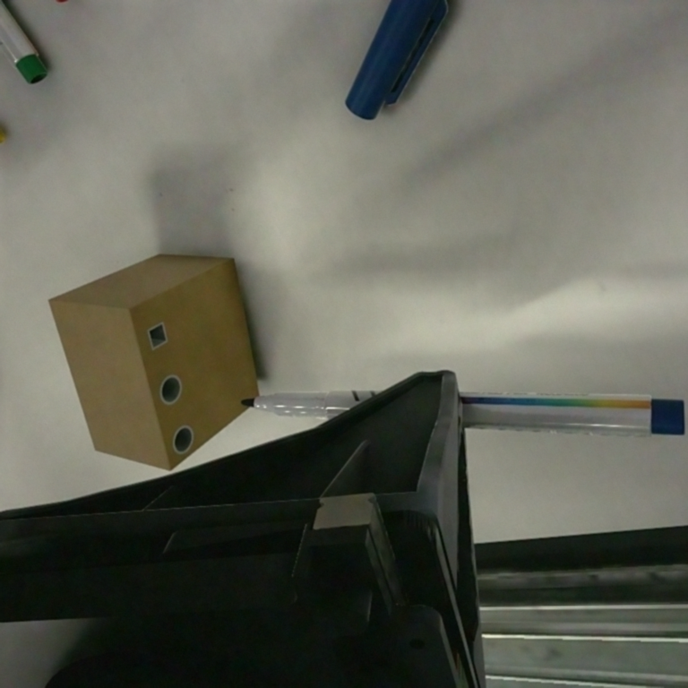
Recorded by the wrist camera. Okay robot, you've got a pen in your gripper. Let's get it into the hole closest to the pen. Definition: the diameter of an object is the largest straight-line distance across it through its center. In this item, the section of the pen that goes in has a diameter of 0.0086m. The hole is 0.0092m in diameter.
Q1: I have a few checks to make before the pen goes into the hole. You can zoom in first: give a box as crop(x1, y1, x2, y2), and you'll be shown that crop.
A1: crop(120, 300, 310, 490)
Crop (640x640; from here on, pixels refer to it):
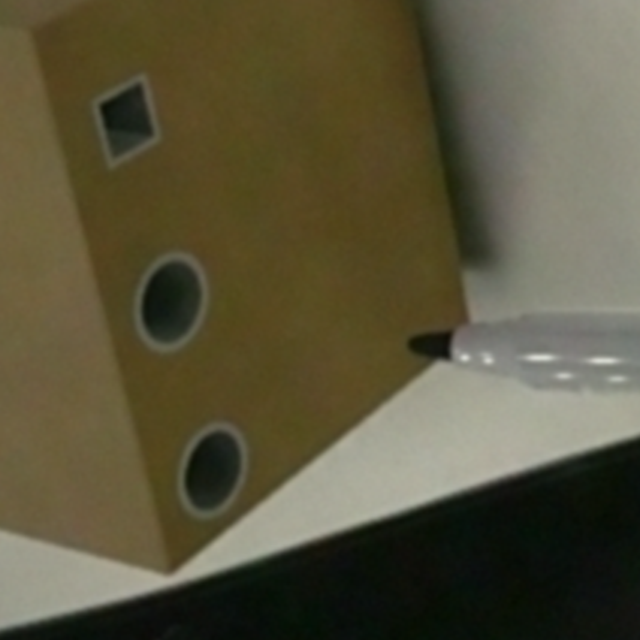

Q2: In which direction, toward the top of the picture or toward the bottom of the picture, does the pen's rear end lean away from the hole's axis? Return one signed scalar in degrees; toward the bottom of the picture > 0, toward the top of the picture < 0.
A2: -7

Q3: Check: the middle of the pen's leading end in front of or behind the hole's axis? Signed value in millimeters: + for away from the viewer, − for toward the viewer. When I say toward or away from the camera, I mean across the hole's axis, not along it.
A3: +2

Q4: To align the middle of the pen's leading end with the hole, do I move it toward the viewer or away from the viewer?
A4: toward

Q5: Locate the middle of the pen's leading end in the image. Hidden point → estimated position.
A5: [407, 344]

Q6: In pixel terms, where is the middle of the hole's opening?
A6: [171, 302]

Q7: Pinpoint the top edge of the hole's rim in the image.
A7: [181, 260]

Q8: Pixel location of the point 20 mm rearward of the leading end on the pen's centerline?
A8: [571, 350]

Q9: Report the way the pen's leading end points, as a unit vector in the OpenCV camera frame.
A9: [-0.88, 0.02, 0.47]

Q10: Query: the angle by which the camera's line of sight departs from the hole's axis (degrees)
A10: 47°

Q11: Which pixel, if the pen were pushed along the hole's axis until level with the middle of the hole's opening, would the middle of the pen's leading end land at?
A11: [185, 302]

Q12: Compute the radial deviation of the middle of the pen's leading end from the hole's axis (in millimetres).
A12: 2 mm
